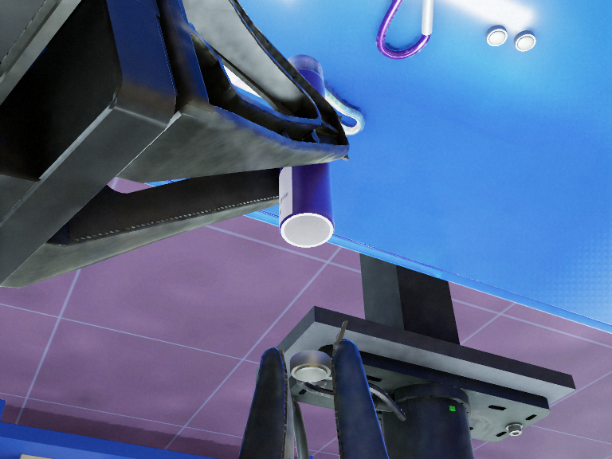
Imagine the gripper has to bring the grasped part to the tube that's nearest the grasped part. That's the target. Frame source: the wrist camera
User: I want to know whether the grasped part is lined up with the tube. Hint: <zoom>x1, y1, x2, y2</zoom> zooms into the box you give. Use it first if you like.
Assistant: <zoom>180, 160, 410, 390</zoom>
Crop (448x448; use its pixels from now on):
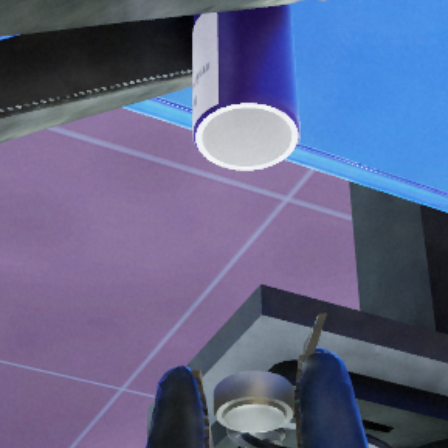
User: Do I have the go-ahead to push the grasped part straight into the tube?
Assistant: Not yet. Shift the grasped part 7 mm toward the viewer. Then push it straight in.
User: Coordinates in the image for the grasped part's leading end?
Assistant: [254, 389]
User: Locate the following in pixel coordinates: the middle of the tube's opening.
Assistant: [247, 137]
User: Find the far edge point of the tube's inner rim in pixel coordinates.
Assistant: [247, 165]
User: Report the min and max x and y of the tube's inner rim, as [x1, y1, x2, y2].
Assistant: [202, 107, 291, 165]
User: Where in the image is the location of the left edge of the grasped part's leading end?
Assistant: [213, 390]
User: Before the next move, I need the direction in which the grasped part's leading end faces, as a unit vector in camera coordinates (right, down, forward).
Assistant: [-0.02, -0.77, 0.64]
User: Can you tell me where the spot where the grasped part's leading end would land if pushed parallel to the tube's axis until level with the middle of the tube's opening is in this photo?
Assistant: [249, 171]
